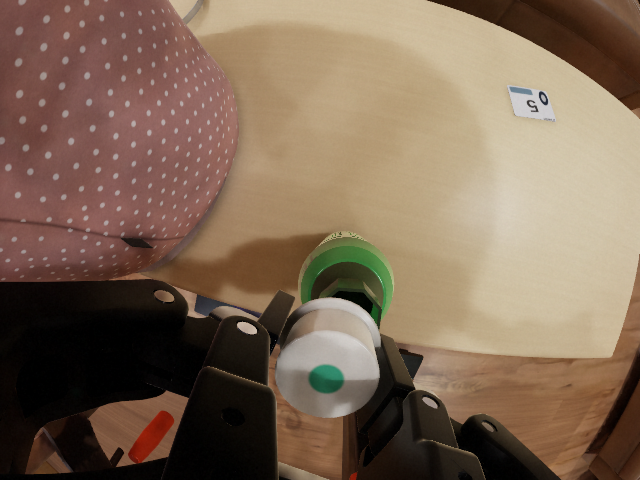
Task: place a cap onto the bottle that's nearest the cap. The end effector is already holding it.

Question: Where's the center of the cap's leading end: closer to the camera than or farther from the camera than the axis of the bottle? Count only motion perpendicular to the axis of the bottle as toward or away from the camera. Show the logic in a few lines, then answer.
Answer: Leading end at [329, 344], bottle at [348, 319]
Gap along the axis ≈ 19.5 mm
Pushed straight on, it lands at [332, 325]
Its miss has a component of 6.7 px farther from the camera
Scale that way ≈ 2.2 px/mm
Offset = 6.7 / 2.2 = 3.0 mm
Final answer: Farther
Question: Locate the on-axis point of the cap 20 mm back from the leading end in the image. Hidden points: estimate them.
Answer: [326, 373]
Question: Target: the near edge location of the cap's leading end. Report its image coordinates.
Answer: [330, 296]
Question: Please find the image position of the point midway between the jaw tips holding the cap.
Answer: [326, 336]
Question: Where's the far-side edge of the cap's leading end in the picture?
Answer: [328, 386]
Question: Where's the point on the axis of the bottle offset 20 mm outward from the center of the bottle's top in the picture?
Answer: [349, 338]
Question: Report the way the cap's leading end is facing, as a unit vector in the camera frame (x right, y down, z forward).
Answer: [0.08, -0.06, 0.99]
